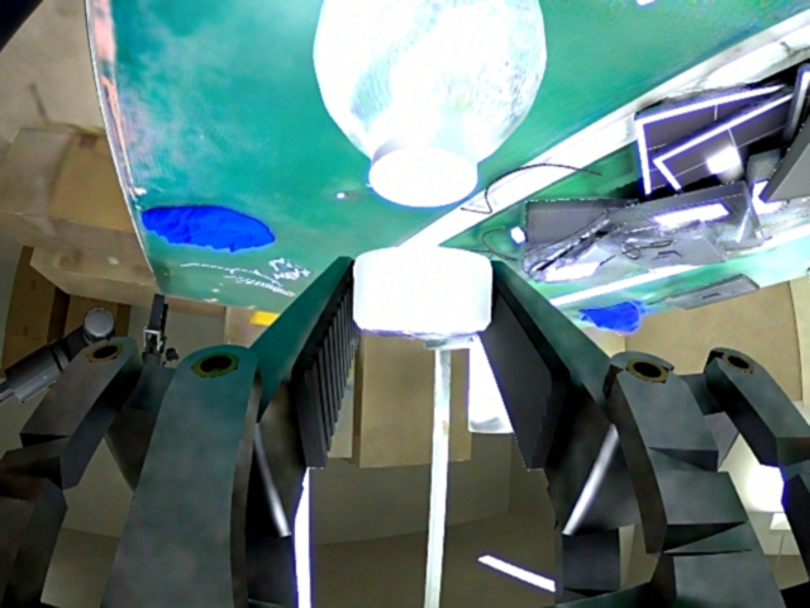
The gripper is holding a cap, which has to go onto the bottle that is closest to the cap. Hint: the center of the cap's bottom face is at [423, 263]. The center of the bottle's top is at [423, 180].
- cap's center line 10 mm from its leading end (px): [422, 301]
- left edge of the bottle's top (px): [369, 180]
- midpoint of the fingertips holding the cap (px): [420, 293]
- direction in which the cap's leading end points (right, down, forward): [0.03, -0.99, 0.11]
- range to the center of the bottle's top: 10.7 cm

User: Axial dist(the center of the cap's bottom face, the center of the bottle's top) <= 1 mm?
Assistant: no
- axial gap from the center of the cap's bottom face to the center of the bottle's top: 2.41 cm
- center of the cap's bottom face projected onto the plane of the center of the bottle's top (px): [424, 185]

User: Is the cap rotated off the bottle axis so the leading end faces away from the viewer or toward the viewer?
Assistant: toward

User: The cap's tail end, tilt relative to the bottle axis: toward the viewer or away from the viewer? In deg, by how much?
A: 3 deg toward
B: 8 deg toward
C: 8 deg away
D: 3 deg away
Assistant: C

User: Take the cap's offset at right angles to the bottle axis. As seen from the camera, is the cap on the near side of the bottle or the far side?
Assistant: far

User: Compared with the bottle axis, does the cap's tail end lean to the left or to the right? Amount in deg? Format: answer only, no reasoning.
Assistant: 0 deg
